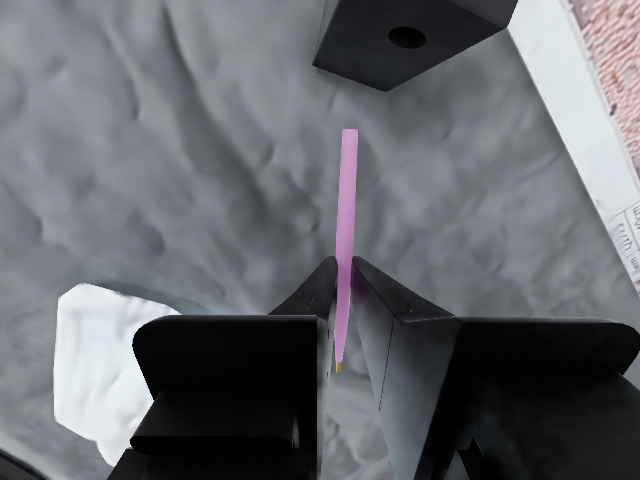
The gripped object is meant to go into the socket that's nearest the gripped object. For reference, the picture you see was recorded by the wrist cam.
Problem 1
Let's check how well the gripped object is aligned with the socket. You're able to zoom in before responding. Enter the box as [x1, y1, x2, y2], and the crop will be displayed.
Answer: [200, 0, 490, 290]
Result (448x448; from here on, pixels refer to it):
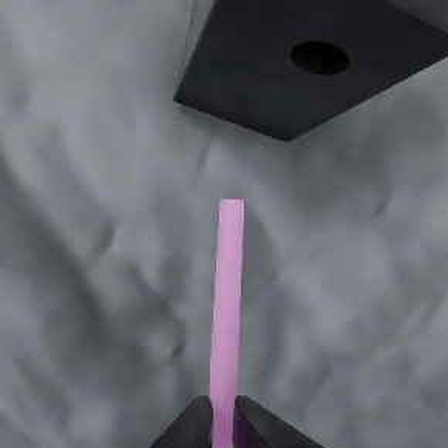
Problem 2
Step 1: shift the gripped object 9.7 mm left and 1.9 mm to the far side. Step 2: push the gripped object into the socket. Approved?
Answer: Not yet. That move goes the wrong way. Swing the gripped object's rear end 13 degrees left and 9 degrees to the near side, pivoting on its leading end. Move the gripped object 9.7 mm right and 1.9 mm to the far side. Then guide it straight in.
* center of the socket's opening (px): (319, 59)
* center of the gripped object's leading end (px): (232, 199)
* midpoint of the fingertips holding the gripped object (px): (217, 412)
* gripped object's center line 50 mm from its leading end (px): (222, 397)
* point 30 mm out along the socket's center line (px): (273, 212)
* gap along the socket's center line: 29.8 mm
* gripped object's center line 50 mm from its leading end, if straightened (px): (178, 400)
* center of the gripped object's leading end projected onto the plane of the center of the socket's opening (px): (274, 43)
